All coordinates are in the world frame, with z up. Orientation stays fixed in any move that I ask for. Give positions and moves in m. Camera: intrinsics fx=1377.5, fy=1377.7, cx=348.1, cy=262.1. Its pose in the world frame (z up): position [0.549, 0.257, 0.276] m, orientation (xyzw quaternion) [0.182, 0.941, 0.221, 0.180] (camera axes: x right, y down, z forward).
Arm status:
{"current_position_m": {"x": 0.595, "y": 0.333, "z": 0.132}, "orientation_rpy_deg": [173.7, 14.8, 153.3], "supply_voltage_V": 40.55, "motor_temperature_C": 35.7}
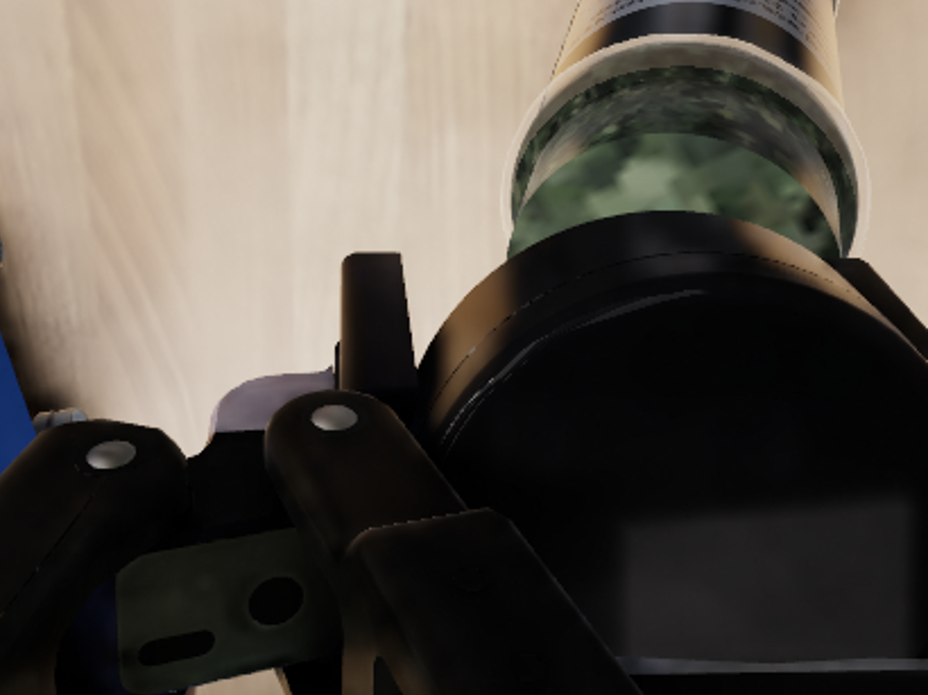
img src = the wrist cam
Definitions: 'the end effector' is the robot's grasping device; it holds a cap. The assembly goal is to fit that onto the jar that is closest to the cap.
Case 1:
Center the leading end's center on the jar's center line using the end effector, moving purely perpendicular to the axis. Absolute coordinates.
{"x": 0.597, "y": 0.337, "z": 0.132}
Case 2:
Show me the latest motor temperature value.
35.7 C
